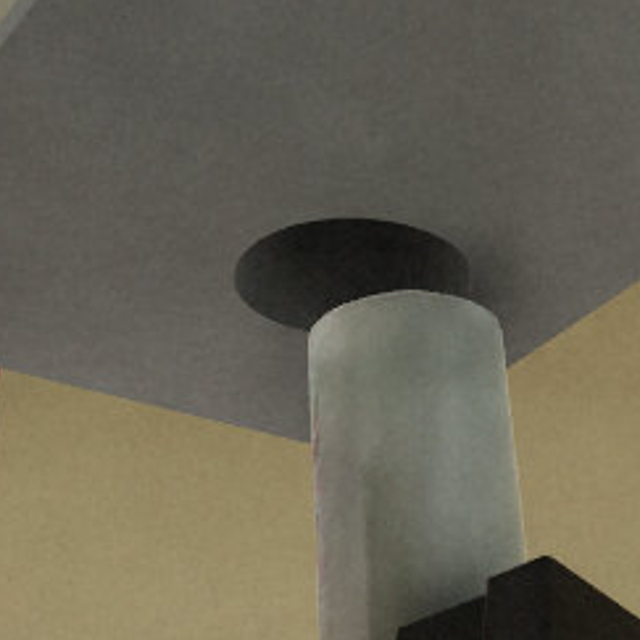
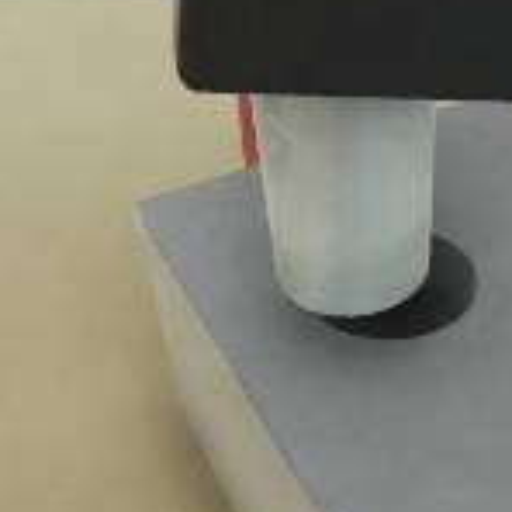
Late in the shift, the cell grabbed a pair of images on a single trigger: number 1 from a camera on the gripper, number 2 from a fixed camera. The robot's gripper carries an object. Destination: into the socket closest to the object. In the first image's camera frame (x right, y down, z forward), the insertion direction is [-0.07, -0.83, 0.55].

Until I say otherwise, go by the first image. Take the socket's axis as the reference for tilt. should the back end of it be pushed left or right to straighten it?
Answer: left

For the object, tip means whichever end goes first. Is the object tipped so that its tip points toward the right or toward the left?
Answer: Its tip points toward the left.

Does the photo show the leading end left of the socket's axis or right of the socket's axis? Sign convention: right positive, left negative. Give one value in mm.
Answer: 4

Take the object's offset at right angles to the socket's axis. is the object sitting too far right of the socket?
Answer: yes

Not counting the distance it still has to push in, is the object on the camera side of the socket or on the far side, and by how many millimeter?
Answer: On the far side, 2 mm.

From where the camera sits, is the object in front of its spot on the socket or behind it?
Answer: behind
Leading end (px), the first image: (404, 321)
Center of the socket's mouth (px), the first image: (354, 280)
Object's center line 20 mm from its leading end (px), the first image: (418, 564)
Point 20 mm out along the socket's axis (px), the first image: (346, 521)
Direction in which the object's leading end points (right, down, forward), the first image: [-0.13, -0.84, 0.53]
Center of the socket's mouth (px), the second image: (387, 278)
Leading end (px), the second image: (353, 275)
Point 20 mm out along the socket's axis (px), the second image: (391, 99)
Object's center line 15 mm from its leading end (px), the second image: (344, 145)
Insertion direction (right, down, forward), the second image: [0.08, 0.73, 0.68]
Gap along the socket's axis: 3 mm
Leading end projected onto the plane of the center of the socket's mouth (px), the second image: (353, 294)
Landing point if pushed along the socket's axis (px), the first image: (404, 292)

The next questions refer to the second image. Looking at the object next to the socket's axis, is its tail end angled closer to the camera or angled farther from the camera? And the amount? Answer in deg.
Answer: Closer, 2.9 degrees

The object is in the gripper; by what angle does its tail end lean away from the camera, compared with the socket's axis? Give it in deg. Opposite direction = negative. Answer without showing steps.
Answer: -2.9
